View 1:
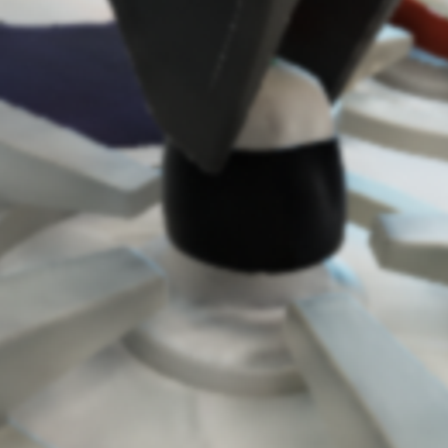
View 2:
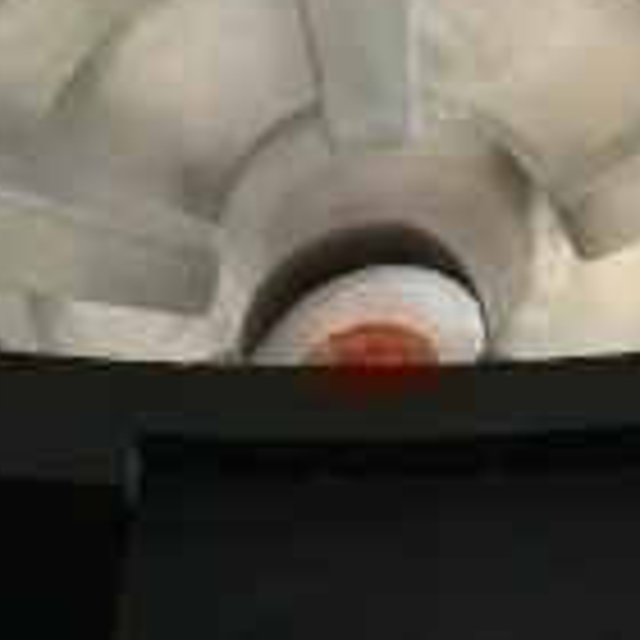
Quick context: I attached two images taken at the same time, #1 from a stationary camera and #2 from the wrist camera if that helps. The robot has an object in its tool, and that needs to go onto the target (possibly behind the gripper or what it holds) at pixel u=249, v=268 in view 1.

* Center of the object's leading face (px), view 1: (250, 237)
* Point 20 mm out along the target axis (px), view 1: (260, 170)
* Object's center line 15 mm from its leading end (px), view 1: (250, 151)
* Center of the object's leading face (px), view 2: (353, 334)
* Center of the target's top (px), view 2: (392, 280)
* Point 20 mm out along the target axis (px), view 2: (401, 346)
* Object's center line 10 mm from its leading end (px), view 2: (361, 357)
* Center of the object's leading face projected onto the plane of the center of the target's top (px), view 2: (351, 301)
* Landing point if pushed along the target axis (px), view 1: (245, 286)
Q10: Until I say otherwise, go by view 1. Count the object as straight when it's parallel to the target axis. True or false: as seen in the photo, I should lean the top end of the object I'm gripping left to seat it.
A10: False
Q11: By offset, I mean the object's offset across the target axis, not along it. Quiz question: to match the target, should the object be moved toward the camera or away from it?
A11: Away from it
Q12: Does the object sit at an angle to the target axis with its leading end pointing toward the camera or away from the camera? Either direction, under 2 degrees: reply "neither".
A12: Toward
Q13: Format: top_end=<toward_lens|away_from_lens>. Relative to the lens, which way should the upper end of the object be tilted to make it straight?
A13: top_end=toward_lens
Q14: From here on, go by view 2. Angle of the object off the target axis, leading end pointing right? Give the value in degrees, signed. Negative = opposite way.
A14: -4.5
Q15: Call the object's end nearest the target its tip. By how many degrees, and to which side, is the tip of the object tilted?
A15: 4.5° to the left
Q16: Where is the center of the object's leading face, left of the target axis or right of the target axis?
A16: Left
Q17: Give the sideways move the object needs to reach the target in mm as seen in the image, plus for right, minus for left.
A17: +6 mm
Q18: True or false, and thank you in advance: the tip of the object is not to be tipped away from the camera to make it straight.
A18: True
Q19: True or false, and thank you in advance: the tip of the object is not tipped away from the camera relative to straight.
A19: False
